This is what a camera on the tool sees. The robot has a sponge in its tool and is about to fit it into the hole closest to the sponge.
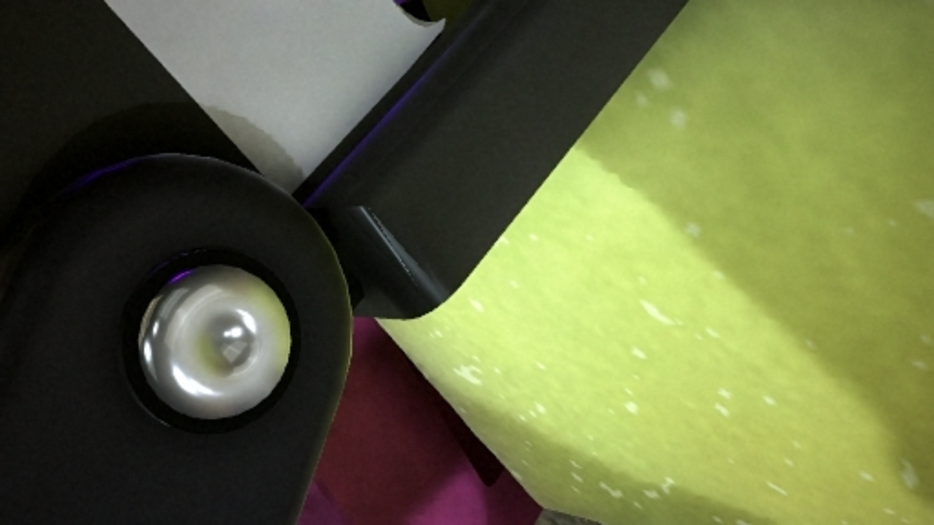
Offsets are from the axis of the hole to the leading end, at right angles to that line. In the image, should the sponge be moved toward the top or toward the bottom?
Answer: Top
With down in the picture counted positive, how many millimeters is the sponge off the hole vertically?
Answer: 2 mm
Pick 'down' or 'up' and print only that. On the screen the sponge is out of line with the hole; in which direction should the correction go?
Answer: up
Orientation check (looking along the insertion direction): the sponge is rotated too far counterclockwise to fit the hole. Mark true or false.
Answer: True
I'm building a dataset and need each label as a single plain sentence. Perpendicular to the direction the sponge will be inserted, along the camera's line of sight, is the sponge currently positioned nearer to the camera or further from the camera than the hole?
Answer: It is positioned nearer to the camera.
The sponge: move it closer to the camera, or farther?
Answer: Farther
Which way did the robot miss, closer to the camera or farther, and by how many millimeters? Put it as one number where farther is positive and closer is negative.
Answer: -6 mm
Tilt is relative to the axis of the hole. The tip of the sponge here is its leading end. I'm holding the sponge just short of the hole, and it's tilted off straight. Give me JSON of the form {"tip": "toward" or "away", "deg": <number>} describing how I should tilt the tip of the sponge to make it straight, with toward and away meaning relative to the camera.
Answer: {"tip": "toward", "deg": 14}
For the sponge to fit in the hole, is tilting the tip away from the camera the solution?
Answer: No
